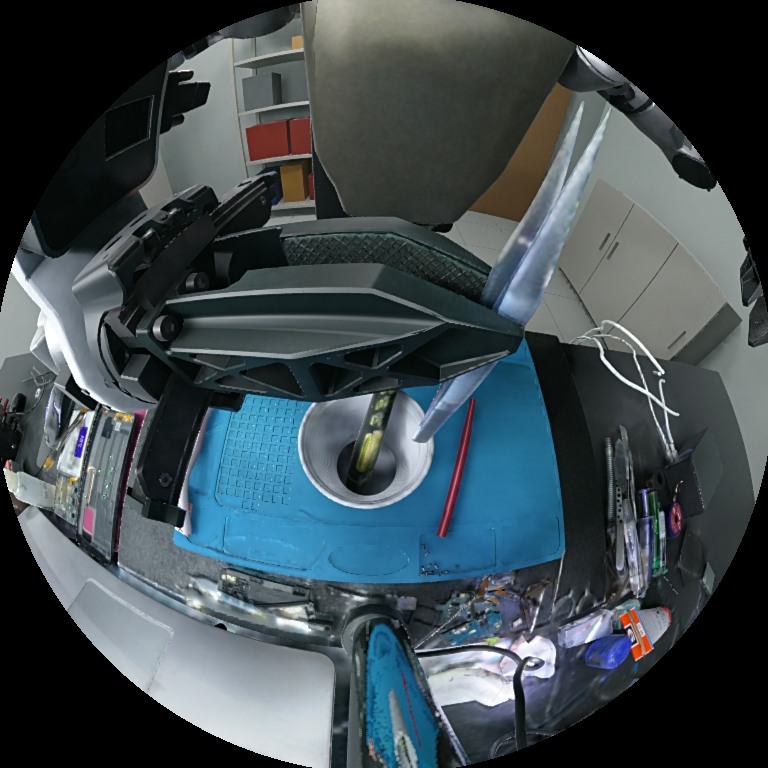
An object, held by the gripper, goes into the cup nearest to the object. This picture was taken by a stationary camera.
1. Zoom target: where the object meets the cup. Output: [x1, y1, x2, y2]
[270, 290, 600, 620]
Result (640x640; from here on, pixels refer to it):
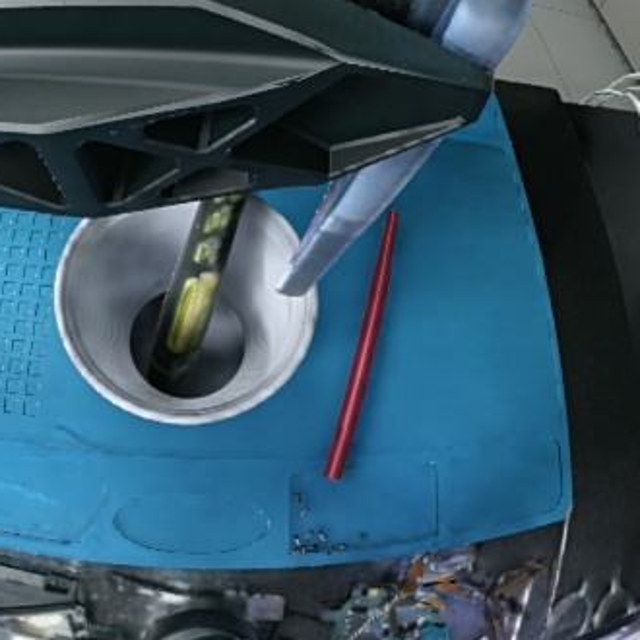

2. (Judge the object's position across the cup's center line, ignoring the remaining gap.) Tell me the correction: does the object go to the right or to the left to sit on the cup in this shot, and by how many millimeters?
To the left, 26 millimeters

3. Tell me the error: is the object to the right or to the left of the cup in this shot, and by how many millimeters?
To the right, 26 millimeters

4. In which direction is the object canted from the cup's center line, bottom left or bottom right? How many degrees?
Left, 1°

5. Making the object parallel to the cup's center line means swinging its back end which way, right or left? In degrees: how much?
Left, 1°
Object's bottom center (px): (290, 294)
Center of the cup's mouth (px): (186, 288)
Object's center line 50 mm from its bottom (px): (347, 207)
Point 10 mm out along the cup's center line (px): (186, 275)
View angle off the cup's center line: 19°
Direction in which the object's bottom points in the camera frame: [-0.09, 0.50, 0.86]
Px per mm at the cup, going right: 3.8
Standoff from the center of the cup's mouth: 2 mm
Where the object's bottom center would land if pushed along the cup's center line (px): (289, 296)
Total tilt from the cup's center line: 1°
